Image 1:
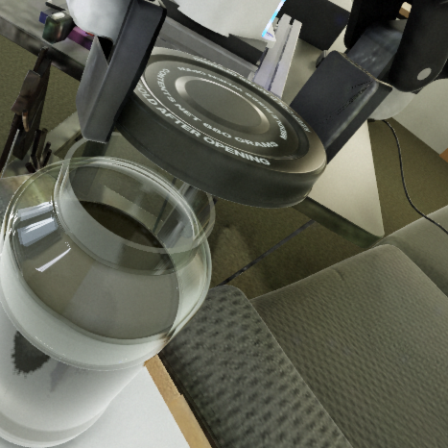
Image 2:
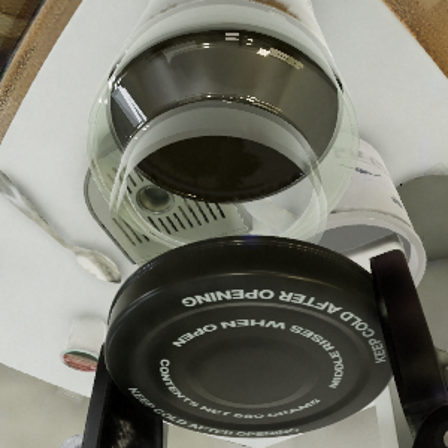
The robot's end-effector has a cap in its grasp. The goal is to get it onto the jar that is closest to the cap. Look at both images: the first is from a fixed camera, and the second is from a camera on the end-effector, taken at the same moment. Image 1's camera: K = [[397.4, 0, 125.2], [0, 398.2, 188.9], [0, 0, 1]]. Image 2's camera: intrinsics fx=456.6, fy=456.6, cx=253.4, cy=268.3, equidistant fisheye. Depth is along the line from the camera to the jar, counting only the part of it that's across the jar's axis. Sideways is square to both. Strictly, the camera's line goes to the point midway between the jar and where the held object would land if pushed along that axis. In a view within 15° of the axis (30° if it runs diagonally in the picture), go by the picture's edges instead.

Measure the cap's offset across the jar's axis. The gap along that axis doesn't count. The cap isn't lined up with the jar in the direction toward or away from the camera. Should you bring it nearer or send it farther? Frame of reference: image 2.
Nearer
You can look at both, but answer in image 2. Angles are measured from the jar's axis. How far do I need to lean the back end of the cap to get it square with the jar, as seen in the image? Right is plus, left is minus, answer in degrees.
2°
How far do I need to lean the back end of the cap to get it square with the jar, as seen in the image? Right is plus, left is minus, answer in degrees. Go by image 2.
2°
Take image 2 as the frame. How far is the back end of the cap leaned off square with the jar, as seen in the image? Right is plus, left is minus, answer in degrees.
-2°
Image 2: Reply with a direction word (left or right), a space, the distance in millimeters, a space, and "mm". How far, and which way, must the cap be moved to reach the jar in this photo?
left 8.8 mm
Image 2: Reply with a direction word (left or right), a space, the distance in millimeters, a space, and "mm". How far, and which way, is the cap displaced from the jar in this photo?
right 8.8 mm
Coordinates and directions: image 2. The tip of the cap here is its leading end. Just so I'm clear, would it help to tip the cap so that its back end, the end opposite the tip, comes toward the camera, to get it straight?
No
